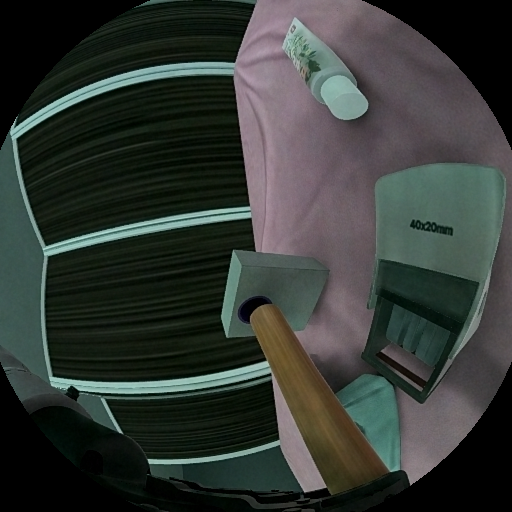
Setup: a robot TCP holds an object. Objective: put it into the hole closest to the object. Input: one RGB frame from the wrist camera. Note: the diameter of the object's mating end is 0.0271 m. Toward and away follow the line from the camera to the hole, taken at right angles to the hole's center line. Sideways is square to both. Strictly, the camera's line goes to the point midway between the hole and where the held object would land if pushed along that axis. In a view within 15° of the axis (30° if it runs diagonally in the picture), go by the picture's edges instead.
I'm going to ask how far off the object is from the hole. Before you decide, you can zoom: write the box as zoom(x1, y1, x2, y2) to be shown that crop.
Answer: zoom(170, 230, 370, 430)
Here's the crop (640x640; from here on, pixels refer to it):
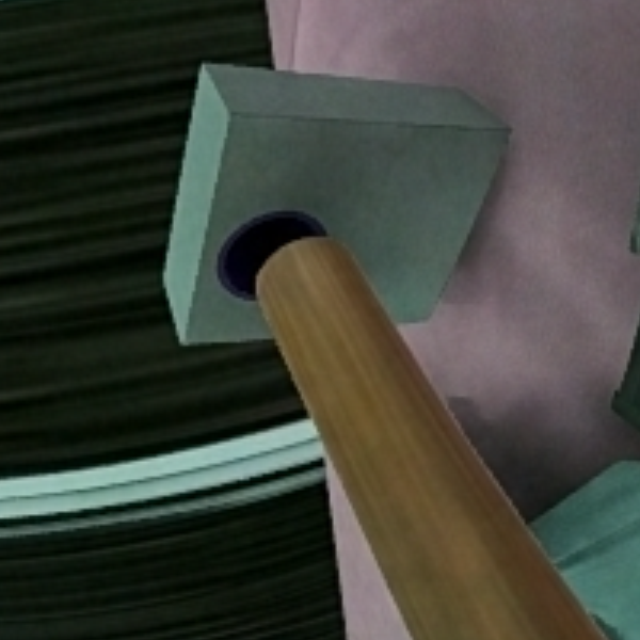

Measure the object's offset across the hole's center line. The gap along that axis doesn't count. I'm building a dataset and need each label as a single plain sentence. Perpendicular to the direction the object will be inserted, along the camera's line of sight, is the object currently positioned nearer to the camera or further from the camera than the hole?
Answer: It is positioned nearer to the camera.

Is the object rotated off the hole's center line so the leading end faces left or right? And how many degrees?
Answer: 1° right

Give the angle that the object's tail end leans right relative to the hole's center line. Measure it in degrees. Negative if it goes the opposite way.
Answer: -1
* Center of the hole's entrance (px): [273, 258]
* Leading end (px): [303, 273]
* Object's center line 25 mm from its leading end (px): [339, 342]
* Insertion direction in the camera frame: [-0.31, -0.41, 0.86]
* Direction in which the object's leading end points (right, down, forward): [-0.29, -0.40, 0.87]
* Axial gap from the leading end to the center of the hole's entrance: 12 mm
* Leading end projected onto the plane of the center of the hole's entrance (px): [288, 245]
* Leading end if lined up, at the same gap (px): [288, 287]
